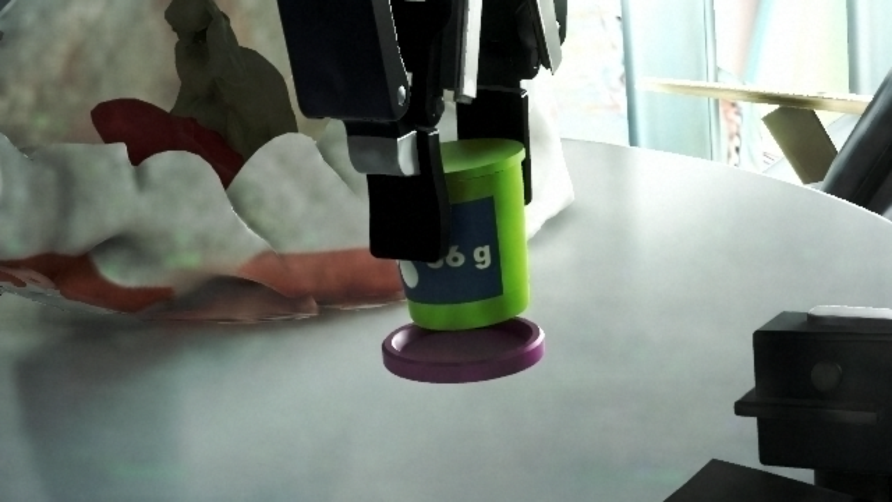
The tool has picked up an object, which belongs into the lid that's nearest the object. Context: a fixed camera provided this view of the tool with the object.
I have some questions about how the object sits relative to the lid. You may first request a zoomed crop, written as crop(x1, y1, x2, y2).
crop(350, 90, 630, 370)
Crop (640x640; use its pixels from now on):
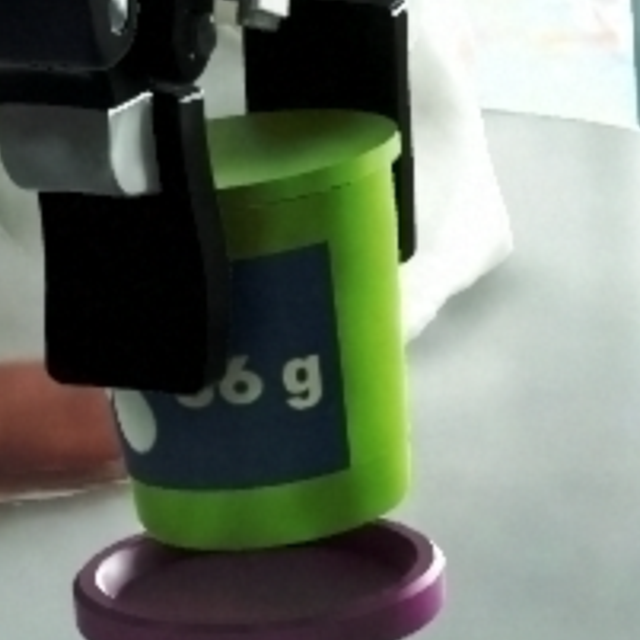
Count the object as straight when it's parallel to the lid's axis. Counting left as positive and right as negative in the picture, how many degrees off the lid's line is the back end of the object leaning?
3.8°
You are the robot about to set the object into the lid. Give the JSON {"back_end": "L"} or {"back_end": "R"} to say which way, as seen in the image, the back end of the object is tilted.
{"back_end": "L"}
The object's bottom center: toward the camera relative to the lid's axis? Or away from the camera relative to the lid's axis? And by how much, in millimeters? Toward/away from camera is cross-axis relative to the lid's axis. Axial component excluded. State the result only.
0 mm
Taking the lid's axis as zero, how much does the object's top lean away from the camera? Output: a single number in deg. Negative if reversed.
0.5
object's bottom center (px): [275, 506]
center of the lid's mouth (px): [257, 564]
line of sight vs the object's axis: 74.5 degrees
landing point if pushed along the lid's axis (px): [279, 563]
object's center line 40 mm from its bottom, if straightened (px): [253, 200]
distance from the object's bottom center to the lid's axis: 3 mm
